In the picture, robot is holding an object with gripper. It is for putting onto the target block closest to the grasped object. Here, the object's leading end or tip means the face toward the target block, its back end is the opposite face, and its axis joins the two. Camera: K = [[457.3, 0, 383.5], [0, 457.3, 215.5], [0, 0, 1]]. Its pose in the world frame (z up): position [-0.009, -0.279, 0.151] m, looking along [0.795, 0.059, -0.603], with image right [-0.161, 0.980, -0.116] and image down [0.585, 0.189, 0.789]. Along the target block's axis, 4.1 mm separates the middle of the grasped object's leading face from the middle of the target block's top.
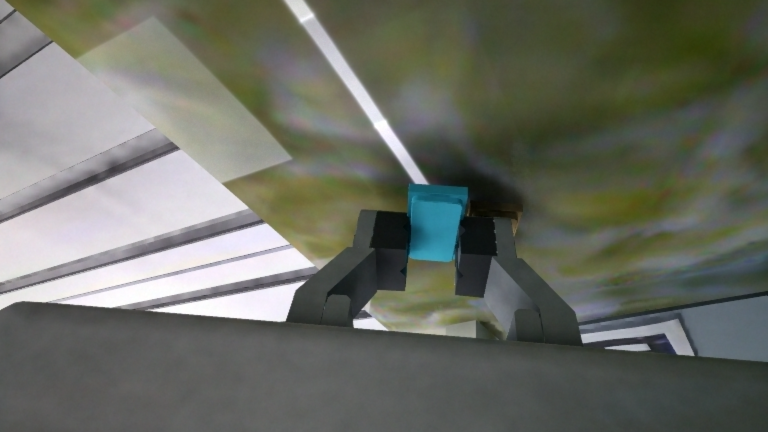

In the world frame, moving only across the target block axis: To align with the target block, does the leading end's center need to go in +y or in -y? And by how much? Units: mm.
+y, 23 mm
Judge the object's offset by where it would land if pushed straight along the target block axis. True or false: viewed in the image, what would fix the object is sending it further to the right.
True
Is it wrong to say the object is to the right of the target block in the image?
Yes
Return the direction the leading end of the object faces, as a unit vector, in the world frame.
[-0.01, -0.01, -1.00]
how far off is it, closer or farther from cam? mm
closer, 26 mm
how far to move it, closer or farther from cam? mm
farther, 26 mm
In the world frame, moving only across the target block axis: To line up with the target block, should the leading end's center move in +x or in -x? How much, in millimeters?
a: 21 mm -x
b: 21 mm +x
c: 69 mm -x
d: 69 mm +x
b
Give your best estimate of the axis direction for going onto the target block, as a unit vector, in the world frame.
[0.00, 0.00, -1.00]
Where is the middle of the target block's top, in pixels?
[484, 257]
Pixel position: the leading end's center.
[434, 220]
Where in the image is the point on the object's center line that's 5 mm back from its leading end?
[433, 233]
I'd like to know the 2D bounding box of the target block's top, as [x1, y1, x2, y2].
[456, 215, 519, 291]
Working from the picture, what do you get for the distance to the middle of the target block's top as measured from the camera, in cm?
16.0 cm
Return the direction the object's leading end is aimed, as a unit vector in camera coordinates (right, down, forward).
[0.10, -0.80, 0.60]
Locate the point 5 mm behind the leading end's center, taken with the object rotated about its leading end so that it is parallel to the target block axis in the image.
[433, 233]
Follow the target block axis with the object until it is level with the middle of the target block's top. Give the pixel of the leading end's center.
[435, 209]
